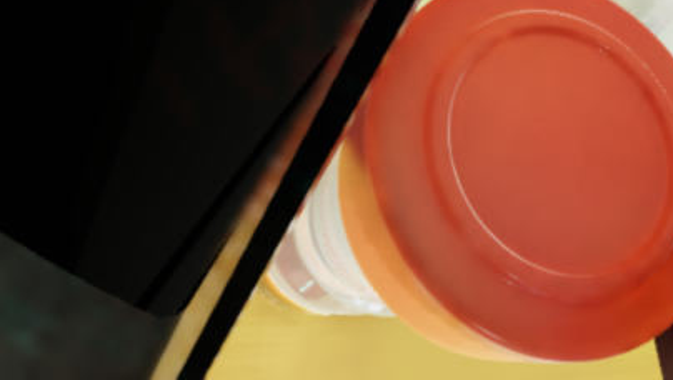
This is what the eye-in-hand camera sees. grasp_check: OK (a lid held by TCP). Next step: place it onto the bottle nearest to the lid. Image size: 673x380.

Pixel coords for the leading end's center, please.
[501, 184]
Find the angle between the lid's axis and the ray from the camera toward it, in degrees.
29 deg
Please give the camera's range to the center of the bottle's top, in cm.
15.8 cm
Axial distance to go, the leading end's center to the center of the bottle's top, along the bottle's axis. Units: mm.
50 mm
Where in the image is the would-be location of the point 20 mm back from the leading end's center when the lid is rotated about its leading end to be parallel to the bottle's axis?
[573, 164]
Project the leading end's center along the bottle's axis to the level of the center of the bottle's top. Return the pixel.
[392, 215]
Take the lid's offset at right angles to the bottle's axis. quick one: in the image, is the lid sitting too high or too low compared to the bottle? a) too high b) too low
b
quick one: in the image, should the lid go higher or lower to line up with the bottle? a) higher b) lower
a
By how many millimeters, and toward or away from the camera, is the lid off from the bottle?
10 mm toward the camera.
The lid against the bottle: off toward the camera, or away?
toward the camera
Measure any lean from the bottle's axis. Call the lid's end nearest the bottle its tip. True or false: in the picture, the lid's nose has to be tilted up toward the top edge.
True
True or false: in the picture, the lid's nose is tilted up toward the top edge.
False
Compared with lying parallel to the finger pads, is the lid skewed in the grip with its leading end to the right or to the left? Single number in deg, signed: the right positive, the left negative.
-1
